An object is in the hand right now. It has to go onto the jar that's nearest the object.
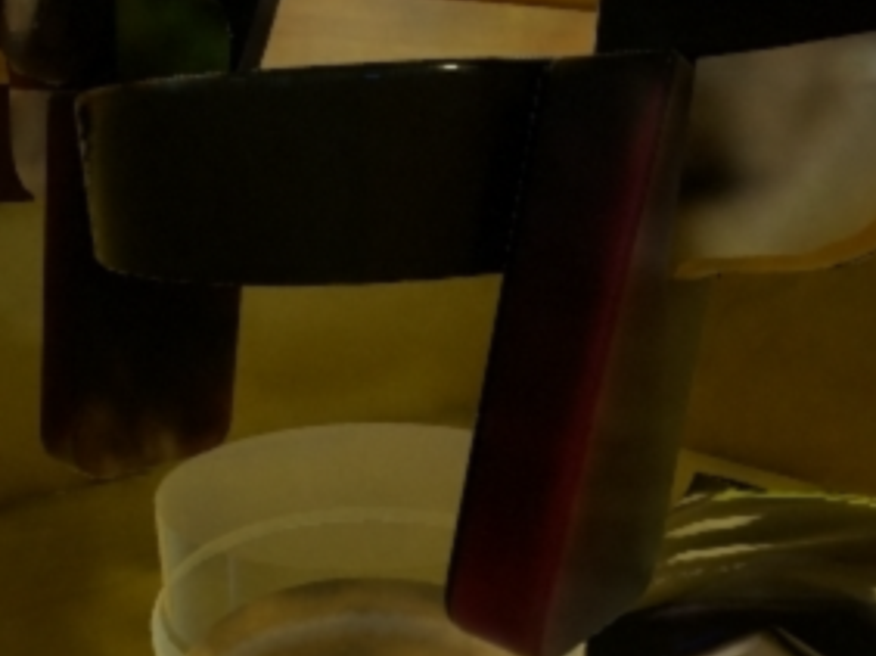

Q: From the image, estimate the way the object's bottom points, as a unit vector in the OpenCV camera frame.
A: [0.05, 0.93, 0.36]
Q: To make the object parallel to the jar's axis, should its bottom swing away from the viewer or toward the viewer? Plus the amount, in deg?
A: toward, 4°
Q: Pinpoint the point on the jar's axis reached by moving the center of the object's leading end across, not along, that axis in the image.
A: [355, 237]
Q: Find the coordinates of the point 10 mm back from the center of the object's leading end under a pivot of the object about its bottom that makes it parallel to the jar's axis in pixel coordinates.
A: [354, 114]
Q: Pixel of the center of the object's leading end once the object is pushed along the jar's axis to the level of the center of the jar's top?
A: [362, 477]
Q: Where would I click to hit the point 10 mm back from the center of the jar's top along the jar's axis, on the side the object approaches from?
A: [358, 374]
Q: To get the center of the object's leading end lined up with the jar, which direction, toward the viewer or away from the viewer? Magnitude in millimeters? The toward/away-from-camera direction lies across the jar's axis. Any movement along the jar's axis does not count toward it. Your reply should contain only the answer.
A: 0 mm
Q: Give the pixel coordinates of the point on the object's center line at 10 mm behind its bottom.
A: [353, 114]
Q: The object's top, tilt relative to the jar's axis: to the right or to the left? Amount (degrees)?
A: 0°
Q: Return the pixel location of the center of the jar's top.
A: [361, 475]
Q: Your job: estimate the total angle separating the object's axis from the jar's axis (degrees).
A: 4°
